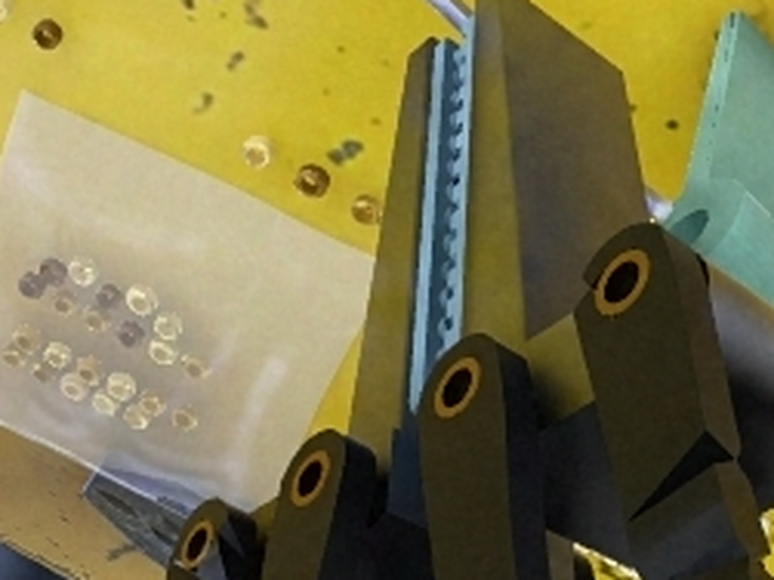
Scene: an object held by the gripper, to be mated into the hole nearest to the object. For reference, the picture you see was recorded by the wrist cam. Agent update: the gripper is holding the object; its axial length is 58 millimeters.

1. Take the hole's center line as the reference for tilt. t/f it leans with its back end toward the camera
false

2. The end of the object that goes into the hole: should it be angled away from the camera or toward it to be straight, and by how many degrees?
Away from the camera, 7°

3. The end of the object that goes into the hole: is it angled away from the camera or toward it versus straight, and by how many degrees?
Toward the camera, 7°

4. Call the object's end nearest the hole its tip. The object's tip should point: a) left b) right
a

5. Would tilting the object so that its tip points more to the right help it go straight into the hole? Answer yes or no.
no

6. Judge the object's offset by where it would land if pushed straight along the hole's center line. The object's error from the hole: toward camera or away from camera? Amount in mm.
Away from camera, 2 mm.

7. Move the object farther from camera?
No
